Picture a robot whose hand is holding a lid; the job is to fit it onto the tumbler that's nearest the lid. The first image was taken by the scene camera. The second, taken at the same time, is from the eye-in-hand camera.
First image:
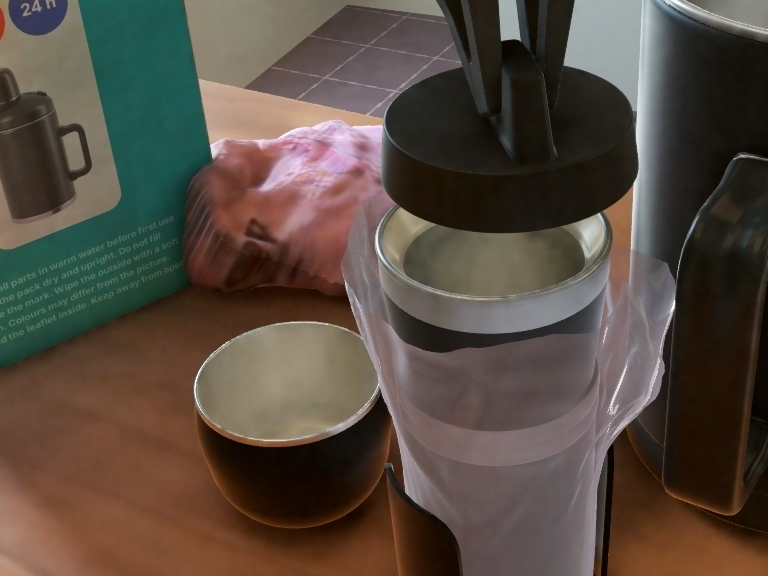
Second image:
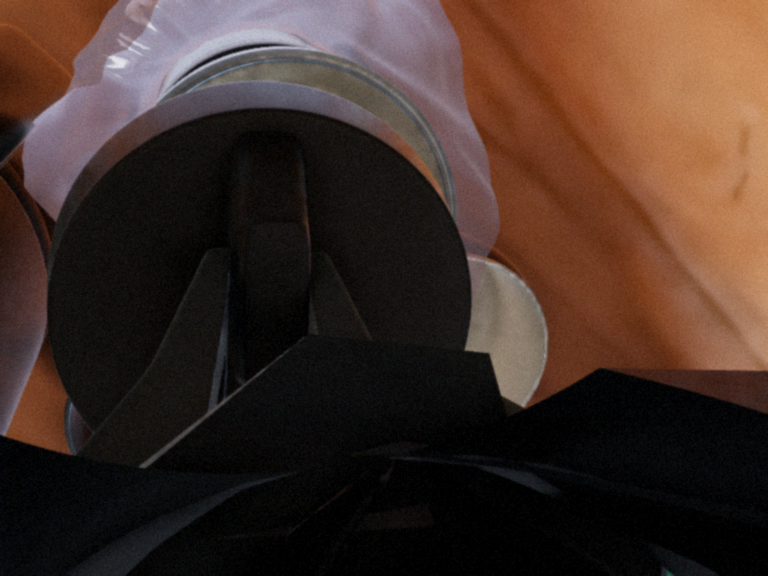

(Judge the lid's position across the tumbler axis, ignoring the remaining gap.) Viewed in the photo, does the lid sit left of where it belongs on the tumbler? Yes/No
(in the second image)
Yes

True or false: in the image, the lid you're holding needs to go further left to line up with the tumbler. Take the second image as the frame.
False

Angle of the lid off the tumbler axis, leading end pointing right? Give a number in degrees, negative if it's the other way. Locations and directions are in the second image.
-0.1

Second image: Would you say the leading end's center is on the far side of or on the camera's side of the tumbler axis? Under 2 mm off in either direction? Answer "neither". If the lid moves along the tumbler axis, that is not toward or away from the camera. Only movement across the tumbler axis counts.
far side

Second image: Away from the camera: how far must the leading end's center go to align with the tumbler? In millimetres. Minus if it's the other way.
-4.5
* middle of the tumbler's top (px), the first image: [492, 231]
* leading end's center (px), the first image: [508, 166]
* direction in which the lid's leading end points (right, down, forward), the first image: [0.08, 0.82, 0.56]
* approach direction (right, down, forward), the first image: [0.07, 0.82, 0.57]
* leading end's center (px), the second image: [262, 286]
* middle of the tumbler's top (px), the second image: [290, 227]
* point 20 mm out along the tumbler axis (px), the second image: [300, 257]
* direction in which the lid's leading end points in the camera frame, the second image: [-0.19, -0.34, 0.92]
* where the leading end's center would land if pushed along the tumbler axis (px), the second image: [256, 258]
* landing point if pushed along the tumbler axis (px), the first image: [509, 216]

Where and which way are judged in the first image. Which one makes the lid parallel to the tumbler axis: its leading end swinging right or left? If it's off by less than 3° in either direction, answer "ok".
ok
